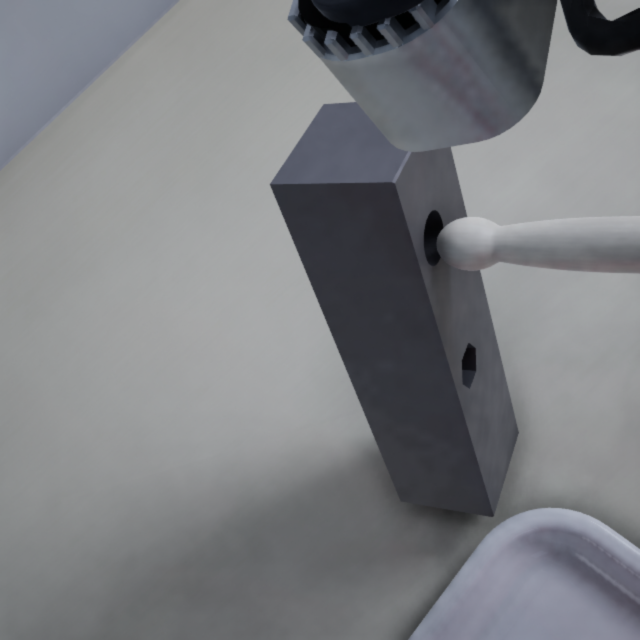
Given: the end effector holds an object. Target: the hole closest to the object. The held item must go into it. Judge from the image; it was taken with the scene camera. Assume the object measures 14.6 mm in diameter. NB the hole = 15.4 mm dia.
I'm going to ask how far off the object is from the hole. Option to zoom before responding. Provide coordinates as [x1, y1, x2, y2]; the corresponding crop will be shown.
[410, 130, 620, 340]
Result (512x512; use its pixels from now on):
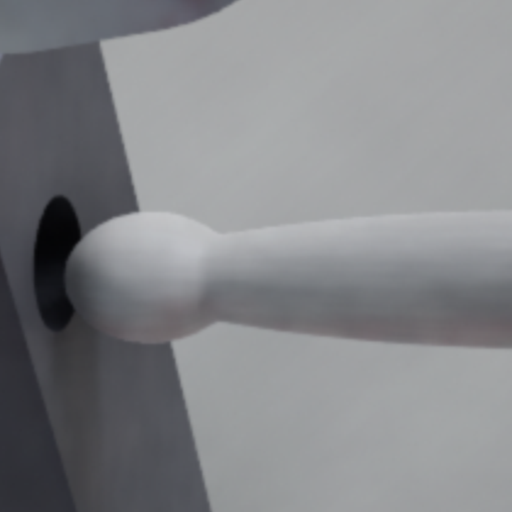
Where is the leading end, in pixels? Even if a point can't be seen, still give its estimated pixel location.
(67, 277)
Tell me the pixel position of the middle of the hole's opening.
(58, 264)
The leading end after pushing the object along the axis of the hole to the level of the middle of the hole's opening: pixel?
(66, 277)
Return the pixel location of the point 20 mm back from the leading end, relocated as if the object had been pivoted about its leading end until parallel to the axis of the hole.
(239, 280)
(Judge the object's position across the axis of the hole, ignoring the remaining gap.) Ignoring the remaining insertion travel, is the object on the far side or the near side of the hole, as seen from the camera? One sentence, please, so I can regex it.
It is on the far side.
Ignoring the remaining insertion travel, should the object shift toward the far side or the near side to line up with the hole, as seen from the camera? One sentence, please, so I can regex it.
It should shift toward the near side.
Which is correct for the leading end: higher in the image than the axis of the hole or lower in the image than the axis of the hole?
lower
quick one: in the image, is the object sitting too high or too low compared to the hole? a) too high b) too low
b
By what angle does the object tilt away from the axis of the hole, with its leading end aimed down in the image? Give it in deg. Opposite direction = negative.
1
